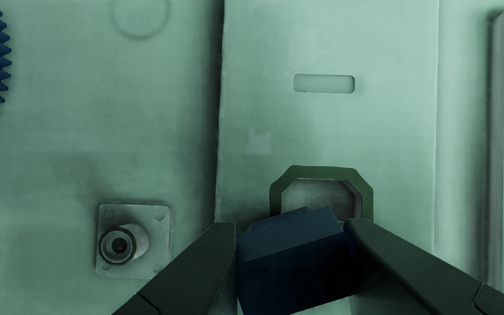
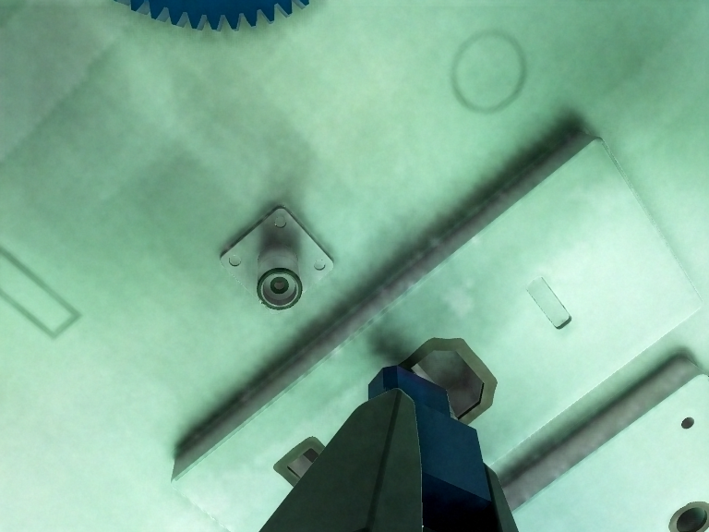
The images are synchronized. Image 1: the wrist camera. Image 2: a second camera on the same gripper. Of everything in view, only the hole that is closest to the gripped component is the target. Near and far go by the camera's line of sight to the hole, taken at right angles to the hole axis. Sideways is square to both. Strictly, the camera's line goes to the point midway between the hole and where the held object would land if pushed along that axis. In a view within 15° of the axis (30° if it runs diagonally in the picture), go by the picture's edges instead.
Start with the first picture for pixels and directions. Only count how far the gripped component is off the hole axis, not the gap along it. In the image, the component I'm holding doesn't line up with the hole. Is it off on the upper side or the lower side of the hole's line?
lower
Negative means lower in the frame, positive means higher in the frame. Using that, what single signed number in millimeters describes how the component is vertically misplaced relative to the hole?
-6.6 mm
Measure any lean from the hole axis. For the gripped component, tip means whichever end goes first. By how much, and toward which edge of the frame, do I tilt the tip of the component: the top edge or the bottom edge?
15° toward the bottom edge
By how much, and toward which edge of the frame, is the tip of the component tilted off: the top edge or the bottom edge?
15° toward the top edge
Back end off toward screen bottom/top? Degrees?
Toward screen bottom, 15°
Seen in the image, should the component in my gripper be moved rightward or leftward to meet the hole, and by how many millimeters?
Rightward, 9.1 mm
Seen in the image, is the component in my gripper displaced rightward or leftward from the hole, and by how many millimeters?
Leftward, 9.1 mm
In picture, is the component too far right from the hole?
No
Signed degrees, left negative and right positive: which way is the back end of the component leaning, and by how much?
+3°
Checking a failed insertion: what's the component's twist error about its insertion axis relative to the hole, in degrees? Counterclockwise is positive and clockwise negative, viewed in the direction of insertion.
22°
